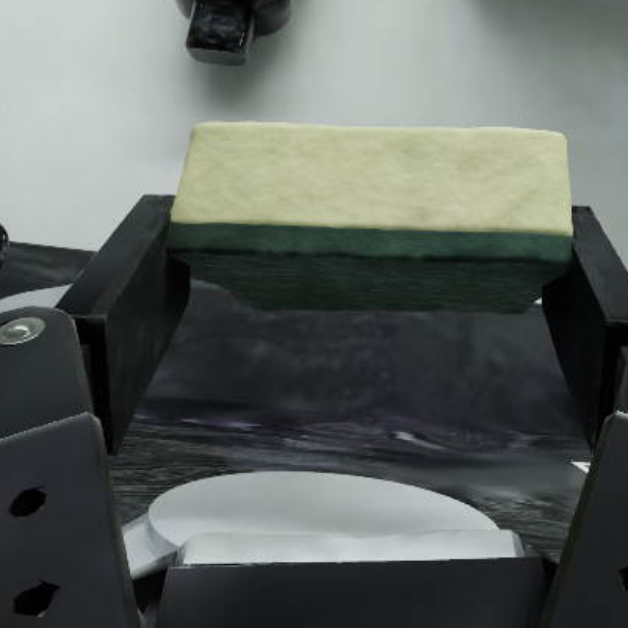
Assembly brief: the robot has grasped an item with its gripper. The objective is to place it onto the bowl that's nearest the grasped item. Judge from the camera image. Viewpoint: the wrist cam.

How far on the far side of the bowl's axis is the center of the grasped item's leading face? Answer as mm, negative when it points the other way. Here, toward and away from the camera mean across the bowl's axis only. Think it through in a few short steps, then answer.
Bottom at (376, 295), bowl at (331, 514)
Gap along the axis ≈ 38.1 mm
Pushed straight on, it lands at (346, 509)
Its miss has a component of 6.7 px away from the camera
Scale that way ≈ 1.55 px/mm
Offset = 6.7 / 1.55 = 4.3 mm
So: 4.3
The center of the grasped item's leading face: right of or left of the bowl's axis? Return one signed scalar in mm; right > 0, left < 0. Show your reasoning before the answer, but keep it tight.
Bottom at (376, 295), bowl at (331, 514)
Gap along the axis ≈ 38.1 mm
Pushed straight on, it lands at (346, 509)
Its miss has a component of 14.3 px right
Scale that way ≈ 5.41 px/mm
Offset = 14.3 / 5.41 = 2.6 mm
So: 2.6
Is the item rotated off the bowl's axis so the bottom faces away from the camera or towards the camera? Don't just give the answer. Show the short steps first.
If it were straight, the item would be seen about 90° from end-on
It's seen about 97° from end-on
Its top leans 97 - 90 = 7° away from the camera, so its bottom points towards the camera
So: Towards
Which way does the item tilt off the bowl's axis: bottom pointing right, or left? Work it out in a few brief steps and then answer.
Bottom at (376, 295)
20 mm back along its center line: (383, 200)
If it were straight, that would be at (389, 198)
The difference has a component of 6.4 px left
At about 4.57 px/mm, that's 6.4 / 4.57 = 1.4 mm
Its top leans asin(1.4 / 20) = 4° that way, so its bottom points right
So: Right
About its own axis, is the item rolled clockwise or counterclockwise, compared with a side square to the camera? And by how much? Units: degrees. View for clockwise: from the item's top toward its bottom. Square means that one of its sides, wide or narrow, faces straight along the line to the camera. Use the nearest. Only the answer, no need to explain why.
5 degrees clockwise
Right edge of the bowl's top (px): (502, 530)
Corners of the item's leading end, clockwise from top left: (128, 257), (583, 270), (526, 318), (247, 311)
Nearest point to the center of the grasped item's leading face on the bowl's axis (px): (363, 294)
